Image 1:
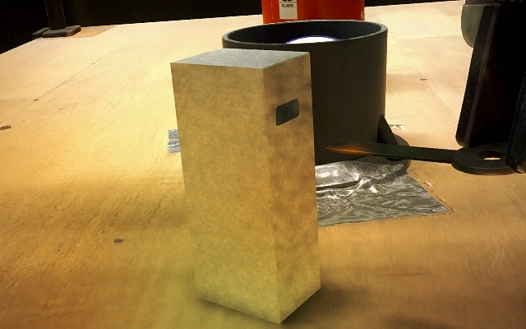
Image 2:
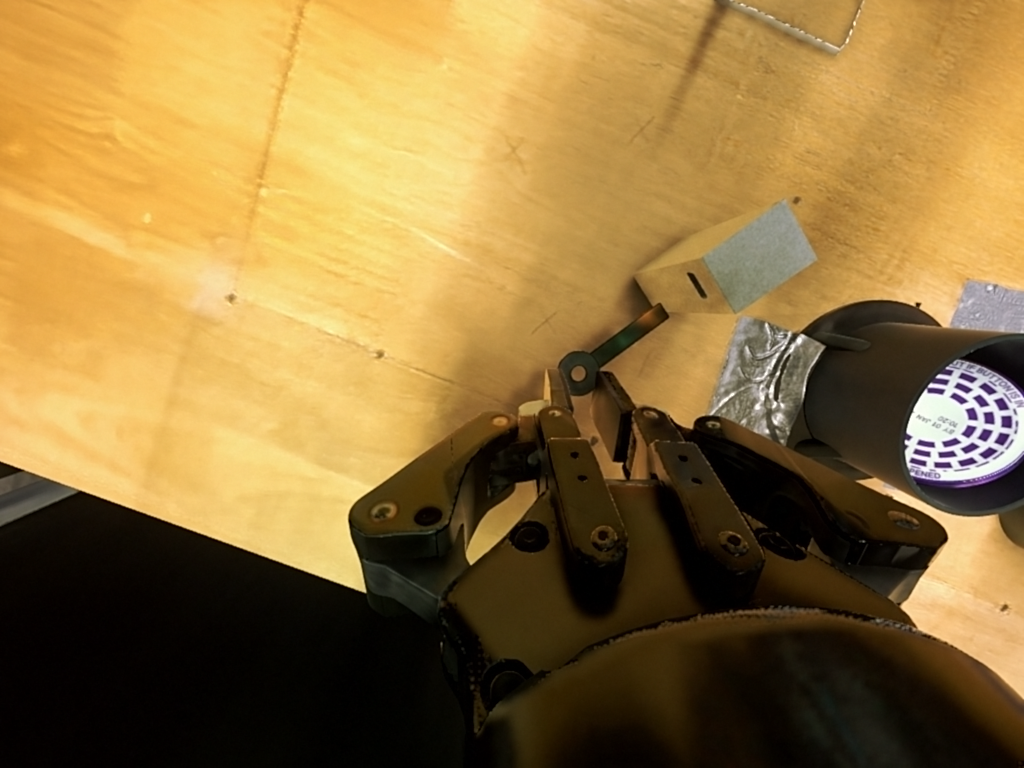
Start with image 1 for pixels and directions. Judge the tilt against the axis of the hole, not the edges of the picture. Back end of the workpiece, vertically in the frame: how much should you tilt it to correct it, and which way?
3.0°, down

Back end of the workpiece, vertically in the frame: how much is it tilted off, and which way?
3.0°, up

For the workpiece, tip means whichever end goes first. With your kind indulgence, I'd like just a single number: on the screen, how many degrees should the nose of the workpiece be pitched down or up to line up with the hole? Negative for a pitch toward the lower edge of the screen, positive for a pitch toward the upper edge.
+3.0°

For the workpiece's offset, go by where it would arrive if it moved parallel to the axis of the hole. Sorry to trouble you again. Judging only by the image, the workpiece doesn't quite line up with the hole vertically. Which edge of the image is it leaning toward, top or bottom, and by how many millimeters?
Bottom, 8.0 mm

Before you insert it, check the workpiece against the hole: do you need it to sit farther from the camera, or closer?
Closer

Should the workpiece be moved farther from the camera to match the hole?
No

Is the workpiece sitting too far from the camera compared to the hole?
Yes
